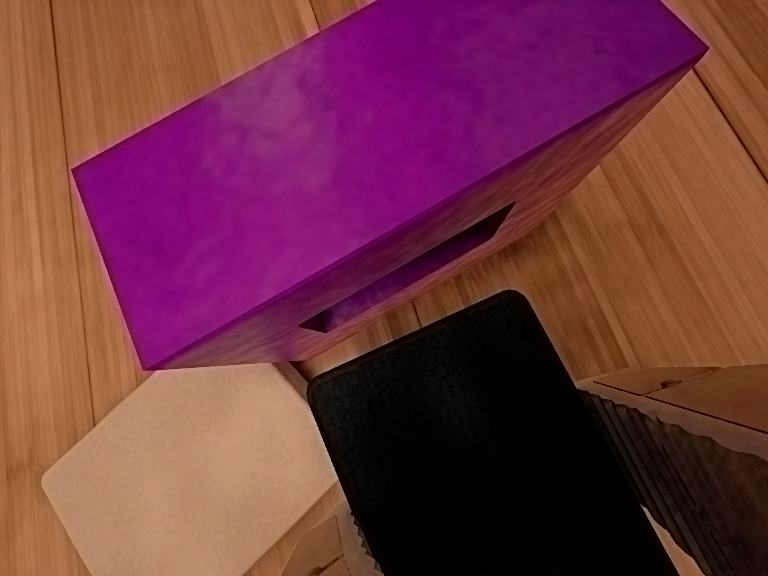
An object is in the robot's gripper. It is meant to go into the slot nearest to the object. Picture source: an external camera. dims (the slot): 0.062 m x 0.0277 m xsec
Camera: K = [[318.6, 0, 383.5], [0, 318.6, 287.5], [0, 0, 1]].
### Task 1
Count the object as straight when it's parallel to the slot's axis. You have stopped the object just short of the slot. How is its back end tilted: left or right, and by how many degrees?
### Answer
Left, 5°
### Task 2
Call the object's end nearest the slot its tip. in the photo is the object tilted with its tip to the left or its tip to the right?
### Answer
right
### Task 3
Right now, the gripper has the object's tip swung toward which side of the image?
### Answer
Right
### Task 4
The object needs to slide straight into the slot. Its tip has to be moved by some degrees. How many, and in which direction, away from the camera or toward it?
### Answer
2 degrees, away from the camera.
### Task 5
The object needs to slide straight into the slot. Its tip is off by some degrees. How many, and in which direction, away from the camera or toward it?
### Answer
2 degrees, toward the camera.
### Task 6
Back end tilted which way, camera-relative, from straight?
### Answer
Away from the camera.
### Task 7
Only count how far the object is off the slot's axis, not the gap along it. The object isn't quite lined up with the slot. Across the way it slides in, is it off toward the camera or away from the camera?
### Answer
away
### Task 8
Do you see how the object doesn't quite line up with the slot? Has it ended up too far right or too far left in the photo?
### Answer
It's ended up too far left.
